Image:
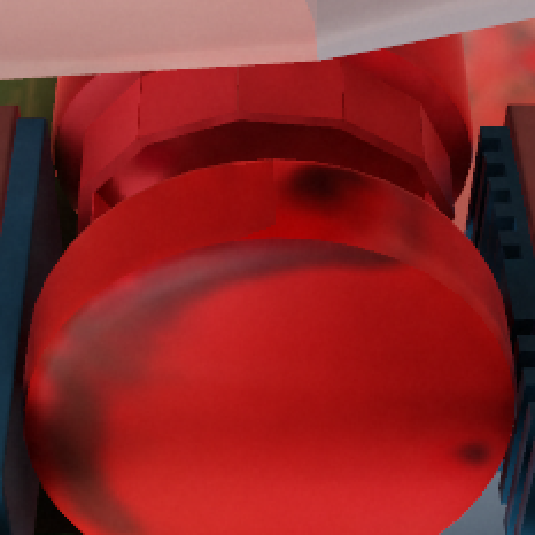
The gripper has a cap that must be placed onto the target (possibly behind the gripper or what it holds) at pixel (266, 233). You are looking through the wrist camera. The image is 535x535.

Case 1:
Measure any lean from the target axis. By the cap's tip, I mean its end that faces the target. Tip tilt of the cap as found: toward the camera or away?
As found, the tip is tilted 16° away from the camera.

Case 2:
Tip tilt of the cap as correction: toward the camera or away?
As correction, the tip should be tilted 16° toward the camera.

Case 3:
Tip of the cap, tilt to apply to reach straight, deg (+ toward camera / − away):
16°

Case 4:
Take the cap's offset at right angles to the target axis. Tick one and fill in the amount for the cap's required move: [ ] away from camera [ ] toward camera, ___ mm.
Away from camera, 4 mm

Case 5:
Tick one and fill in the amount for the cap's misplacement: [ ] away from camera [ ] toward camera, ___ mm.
Toward camera, 4 mm

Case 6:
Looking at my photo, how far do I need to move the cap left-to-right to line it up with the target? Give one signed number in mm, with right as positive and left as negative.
-1 mm

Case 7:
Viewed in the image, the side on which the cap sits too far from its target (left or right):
Right
